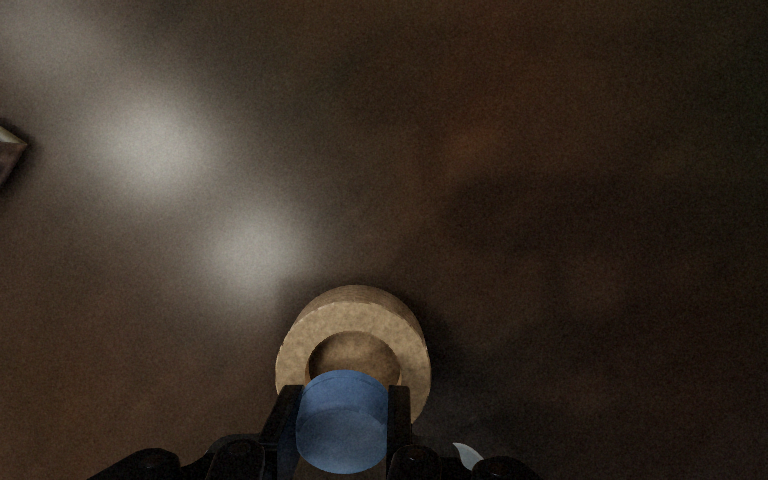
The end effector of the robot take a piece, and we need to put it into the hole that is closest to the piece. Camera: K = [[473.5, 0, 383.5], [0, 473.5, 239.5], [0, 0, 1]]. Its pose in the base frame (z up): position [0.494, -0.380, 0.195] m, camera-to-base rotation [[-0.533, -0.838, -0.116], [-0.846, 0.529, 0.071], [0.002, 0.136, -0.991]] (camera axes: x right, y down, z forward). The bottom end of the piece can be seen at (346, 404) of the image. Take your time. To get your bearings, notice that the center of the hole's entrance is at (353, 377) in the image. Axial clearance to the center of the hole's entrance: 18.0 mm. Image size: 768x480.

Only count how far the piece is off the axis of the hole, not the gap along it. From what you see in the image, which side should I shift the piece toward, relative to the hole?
The right
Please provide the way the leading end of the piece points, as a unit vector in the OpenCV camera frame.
[0.02, -0.42, 0.91]
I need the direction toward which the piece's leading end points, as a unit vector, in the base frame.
[0.24, -0.17, -0.96]
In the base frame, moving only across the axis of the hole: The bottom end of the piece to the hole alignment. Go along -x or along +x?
+x
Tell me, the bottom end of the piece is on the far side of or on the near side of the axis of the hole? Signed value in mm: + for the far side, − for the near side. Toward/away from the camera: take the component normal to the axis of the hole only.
1.9
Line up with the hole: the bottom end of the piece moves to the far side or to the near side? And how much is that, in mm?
1.9 mm to the near side
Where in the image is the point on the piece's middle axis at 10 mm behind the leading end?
(343, 427)
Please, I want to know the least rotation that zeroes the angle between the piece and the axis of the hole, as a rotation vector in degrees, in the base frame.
[10, 14, 0]
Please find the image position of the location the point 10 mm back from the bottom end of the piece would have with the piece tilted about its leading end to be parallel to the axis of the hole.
(343, 419)
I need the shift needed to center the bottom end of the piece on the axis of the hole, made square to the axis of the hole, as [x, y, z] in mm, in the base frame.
[0.8, -2.0, 0.0]
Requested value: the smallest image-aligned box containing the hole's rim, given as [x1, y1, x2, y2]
[305, 330, 401, 422]
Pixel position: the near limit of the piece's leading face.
(351, 369)
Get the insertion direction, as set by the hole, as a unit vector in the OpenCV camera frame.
[0.00, -0.14, 0.99]
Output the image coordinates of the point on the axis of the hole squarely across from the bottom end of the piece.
(349, 399)
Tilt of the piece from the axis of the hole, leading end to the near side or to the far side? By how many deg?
17 deg to the near side
